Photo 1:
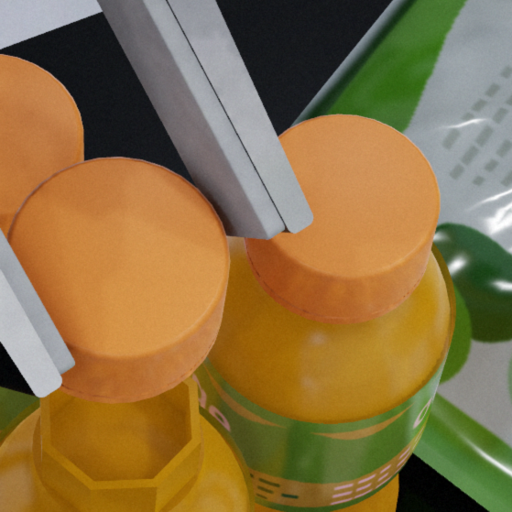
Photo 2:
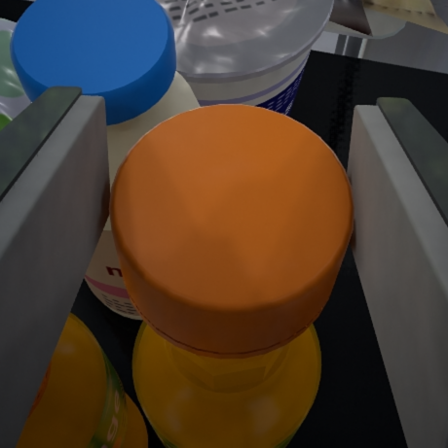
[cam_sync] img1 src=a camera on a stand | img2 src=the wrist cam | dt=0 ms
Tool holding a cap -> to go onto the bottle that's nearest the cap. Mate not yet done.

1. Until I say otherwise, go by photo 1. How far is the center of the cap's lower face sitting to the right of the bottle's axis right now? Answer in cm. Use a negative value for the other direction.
-0.2
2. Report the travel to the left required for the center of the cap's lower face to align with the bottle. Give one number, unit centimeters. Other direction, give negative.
-0.2
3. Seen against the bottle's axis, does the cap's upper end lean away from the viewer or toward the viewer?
Toward
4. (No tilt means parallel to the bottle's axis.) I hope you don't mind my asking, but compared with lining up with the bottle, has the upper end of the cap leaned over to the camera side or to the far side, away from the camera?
Camera side
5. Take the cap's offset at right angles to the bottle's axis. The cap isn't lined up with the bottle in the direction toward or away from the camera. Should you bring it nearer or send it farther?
Nearer
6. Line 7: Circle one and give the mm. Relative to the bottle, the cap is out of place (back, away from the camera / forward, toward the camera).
Back, away from the camera, 2 mm
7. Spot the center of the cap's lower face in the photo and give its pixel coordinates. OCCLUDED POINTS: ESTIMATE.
(113, 302)
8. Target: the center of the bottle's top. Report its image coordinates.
(120, 415)
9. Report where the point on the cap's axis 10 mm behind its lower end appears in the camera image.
(116, 275)
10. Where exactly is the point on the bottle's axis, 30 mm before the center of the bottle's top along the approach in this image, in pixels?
(125, 335)
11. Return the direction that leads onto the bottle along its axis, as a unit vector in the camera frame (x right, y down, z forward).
[-0.14, 0.46, 0.88]
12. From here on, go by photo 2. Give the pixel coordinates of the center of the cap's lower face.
(230, 254)
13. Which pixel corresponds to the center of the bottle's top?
(228, 309)
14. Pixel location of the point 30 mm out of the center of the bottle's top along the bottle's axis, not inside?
(229, 250)
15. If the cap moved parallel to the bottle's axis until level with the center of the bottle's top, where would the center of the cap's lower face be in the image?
(228, 324)
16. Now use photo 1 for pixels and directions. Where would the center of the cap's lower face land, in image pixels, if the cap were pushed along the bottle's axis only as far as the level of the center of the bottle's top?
(108, 400)
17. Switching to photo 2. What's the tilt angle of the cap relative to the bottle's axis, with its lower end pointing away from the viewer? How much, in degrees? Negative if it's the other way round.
-3
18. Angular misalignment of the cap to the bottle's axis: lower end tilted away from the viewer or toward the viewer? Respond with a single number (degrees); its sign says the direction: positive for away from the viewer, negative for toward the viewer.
-3
